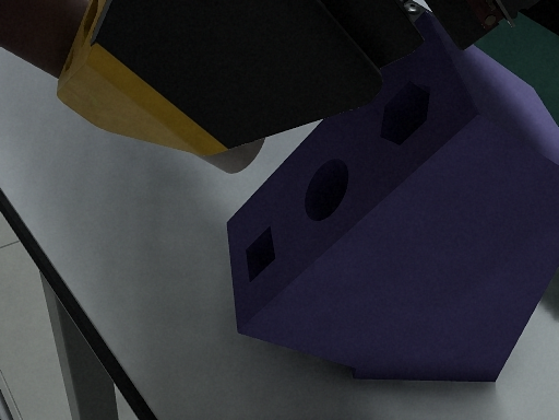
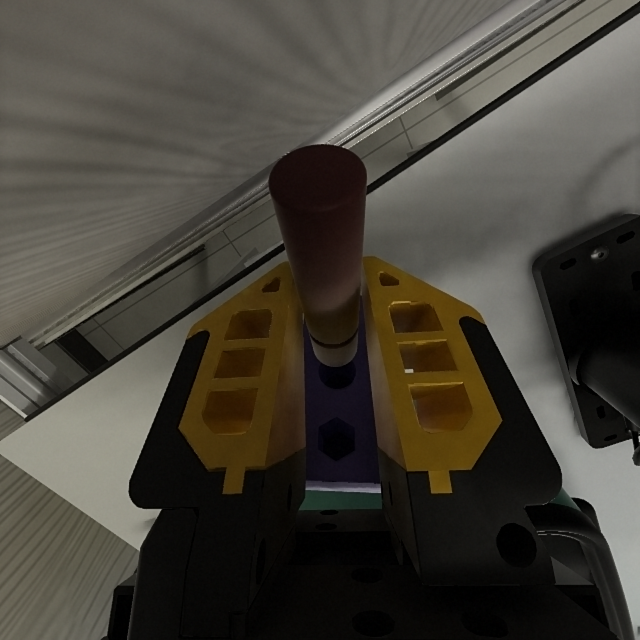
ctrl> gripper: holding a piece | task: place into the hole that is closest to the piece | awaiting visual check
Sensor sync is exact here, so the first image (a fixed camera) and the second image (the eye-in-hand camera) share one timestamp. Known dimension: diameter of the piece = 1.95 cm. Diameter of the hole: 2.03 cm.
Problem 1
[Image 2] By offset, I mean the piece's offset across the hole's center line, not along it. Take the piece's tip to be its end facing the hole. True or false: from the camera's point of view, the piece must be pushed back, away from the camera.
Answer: True
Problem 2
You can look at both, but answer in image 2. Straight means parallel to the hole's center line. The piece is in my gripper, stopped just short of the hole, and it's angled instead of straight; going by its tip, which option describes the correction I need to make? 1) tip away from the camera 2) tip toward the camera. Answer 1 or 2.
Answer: 2
